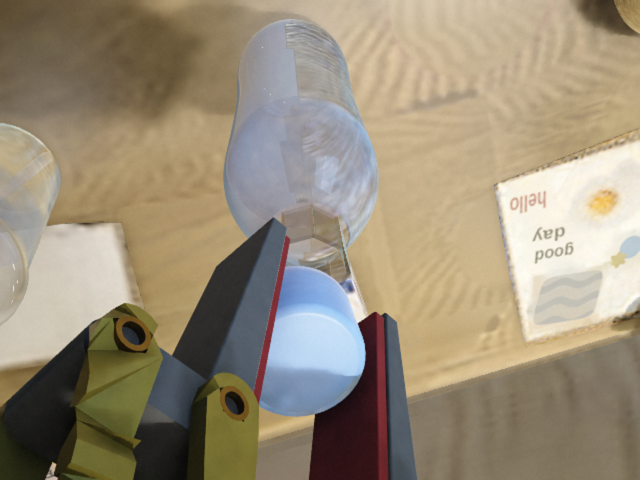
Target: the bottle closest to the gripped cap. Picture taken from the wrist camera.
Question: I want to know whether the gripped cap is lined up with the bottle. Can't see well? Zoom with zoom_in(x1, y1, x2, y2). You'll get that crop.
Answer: zoom_in(170, 140, 430, 400)
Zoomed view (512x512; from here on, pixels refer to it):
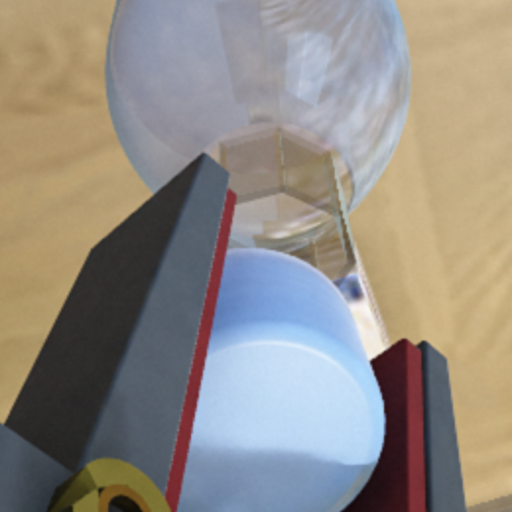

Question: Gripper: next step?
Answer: Tilt the gripped cap's back end 4.9° left and 10.3° away from the camera, pivoting on its leading end. Shift the gripped cap 5.6 mm right and 5.3 mm away from the camera. Then push it straight on.
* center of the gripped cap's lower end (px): x=241, y=353
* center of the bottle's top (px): x=273, y=256
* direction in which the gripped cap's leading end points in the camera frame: [-0.14, -0.36, 0.92]
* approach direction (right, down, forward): [-0.06, -0.53, 0.85]
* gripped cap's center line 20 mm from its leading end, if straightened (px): x=245, y=457
